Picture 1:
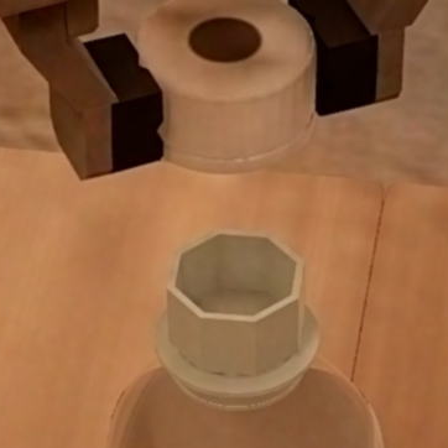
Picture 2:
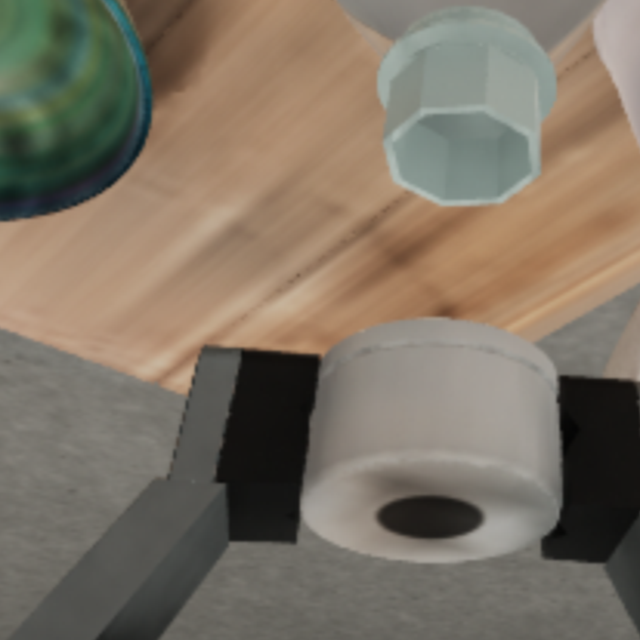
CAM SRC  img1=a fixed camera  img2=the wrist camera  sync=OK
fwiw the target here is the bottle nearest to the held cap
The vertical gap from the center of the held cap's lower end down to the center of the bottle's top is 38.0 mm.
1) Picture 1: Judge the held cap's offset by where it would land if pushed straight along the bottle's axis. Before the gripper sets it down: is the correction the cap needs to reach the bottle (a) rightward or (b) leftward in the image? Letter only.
a

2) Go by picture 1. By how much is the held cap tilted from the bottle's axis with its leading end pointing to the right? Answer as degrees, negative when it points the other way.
-0.9

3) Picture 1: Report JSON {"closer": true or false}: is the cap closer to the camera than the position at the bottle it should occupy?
{"closer": true}
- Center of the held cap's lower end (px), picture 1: [225, 118]
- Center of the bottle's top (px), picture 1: [235, 273]
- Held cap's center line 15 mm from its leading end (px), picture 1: [225, 51]
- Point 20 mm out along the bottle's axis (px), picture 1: [234, 192]
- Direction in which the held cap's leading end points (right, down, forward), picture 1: [0.02, 0.74, 0.67]
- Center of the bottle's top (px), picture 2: [462, 158]
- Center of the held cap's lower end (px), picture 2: [437, 380]
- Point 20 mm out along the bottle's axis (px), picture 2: [456, 264]
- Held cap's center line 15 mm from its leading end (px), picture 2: [431, 497]
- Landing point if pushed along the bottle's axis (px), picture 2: [453, 157]
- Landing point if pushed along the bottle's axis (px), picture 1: [228, 276]
